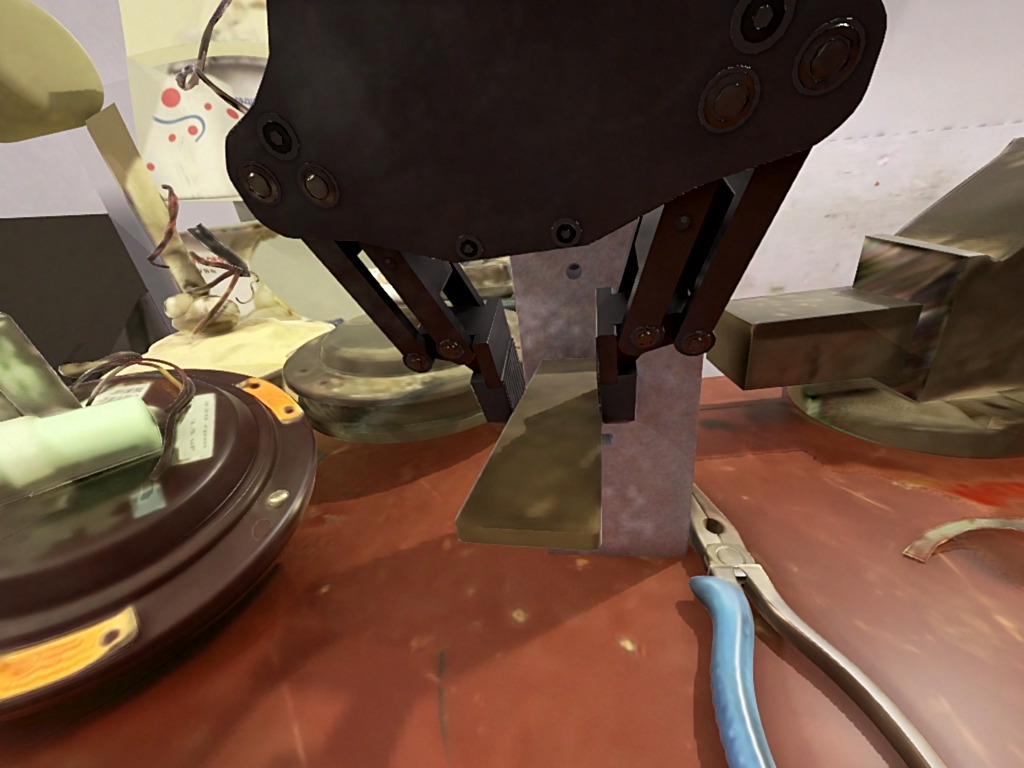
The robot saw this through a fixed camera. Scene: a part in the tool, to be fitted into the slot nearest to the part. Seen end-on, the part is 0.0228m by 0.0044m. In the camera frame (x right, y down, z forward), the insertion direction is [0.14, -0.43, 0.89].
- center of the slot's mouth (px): [579, 363]
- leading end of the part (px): [571, 363]
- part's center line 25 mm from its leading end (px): [565, 385]
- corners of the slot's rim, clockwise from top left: [547, 359], [611, 355], [611, 368], [549, 372]
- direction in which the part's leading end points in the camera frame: [0.21, -0.32, 0.92]
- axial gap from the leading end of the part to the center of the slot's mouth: 3.1 mm
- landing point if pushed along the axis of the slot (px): [571, 360]
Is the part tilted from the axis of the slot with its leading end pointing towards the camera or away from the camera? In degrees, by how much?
7 degrees away
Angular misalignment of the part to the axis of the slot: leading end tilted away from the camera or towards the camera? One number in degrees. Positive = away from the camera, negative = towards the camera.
7
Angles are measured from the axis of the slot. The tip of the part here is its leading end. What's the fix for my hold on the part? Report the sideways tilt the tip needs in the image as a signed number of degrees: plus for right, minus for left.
-4°
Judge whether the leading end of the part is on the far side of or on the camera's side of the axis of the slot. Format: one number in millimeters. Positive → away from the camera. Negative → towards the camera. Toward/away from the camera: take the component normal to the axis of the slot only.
-1.6
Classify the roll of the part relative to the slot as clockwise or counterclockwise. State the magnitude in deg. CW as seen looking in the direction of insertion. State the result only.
0 degrees
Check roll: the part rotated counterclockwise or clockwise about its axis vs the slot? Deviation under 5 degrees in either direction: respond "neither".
neither
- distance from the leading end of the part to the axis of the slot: 3.5 mm
